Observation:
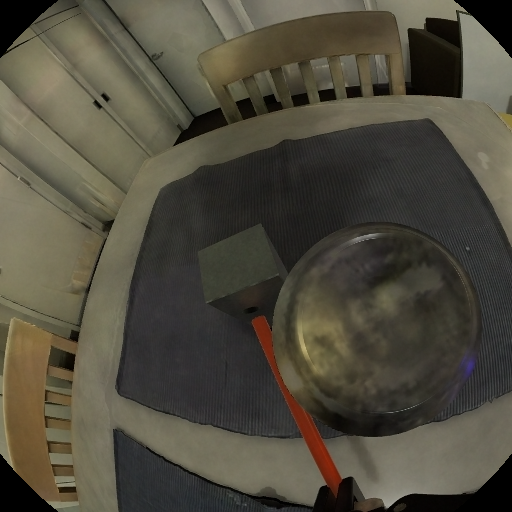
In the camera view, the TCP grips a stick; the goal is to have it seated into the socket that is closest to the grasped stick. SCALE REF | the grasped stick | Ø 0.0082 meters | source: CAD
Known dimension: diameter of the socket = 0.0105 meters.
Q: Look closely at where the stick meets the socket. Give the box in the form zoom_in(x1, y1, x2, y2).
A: zoom_in(210, 280, 310, 380)
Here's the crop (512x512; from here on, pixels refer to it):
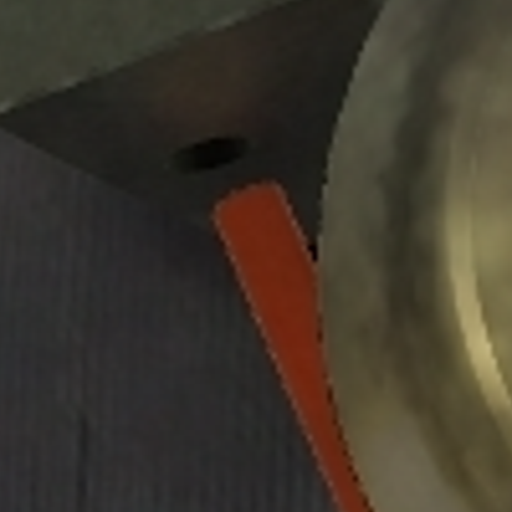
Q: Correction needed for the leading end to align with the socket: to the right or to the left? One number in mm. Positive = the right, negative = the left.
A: -3
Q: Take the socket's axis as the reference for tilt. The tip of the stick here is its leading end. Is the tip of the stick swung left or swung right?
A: It's swung left.
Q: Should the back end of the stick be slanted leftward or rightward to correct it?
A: It should be slanted leftward.
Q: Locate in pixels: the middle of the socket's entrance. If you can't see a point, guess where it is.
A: [210, 154]
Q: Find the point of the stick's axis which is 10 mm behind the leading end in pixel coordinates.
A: [280, 278]
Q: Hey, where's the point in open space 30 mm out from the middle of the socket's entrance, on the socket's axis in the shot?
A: [280, 407]
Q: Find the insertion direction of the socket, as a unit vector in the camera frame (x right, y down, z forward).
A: [-0.25, -0.81, 0.53]
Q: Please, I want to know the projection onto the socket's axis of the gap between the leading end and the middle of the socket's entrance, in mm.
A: 6
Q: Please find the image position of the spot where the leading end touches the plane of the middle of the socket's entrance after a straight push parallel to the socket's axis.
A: [231, 149]
